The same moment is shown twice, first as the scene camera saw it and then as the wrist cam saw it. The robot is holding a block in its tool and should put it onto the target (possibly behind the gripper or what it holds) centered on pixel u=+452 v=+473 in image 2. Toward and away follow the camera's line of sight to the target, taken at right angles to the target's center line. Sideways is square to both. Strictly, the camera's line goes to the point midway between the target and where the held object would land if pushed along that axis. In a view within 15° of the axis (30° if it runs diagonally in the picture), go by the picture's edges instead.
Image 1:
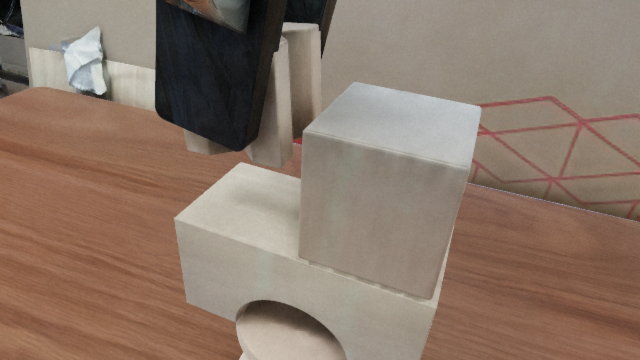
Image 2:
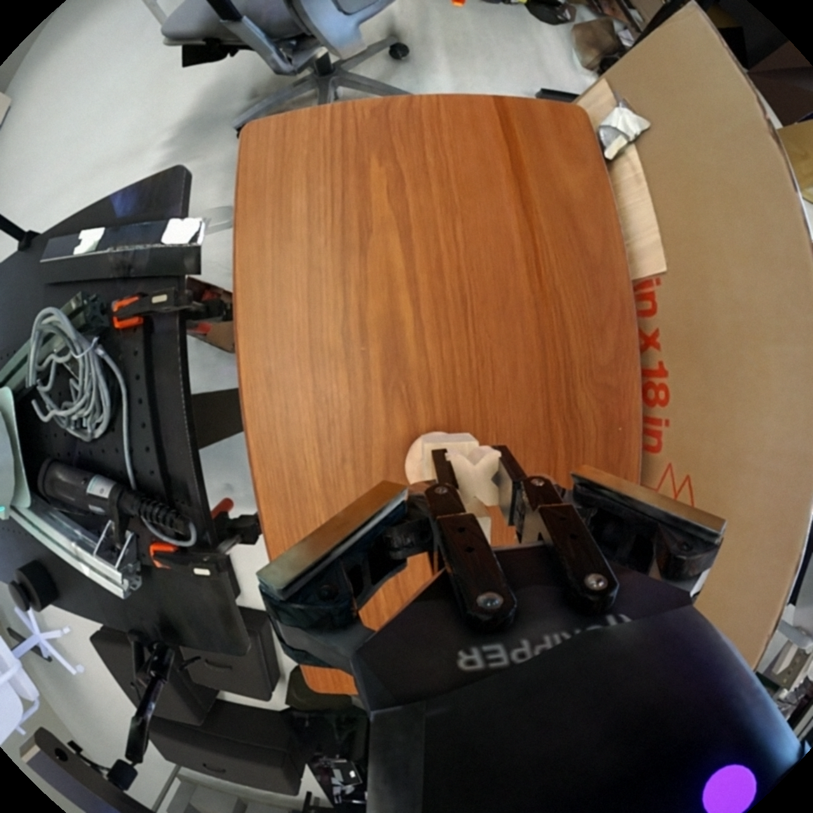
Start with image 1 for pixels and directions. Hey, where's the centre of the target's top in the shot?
(268, 204)
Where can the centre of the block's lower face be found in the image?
(258, 138)
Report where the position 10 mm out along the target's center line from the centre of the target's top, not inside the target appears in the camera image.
(268, 169)
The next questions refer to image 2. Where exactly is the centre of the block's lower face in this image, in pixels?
(465, 471)
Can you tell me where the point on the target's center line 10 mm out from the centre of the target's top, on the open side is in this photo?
(454, 479)
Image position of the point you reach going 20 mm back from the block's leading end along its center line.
(472, 478)
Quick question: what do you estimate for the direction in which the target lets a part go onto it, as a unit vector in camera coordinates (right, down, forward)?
[0.01, -0.09, 1.00]
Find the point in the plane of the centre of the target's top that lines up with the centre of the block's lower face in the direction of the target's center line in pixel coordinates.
(461, 463)
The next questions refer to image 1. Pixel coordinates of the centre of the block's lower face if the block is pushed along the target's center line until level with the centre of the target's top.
(259, 188)
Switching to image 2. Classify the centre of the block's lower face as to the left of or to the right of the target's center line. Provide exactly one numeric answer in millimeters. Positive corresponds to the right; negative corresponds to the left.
6.7
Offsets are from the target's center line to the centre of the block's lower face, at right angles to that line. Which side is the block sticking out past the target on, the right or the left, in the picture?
right
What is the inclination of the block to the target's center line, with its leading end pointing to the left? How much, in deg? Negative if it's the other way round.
3
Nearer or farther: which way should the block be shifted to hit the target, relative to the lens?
Farther
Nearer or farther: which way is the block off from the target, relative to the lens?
Nearer
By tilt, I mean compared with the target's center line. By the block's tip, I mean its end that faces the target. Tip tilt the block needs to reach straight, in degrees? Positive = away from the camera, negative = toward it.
-4°
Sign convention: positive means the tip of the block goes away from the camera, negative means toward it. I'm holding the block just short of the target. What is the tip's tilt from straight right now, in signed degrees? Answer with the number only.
4
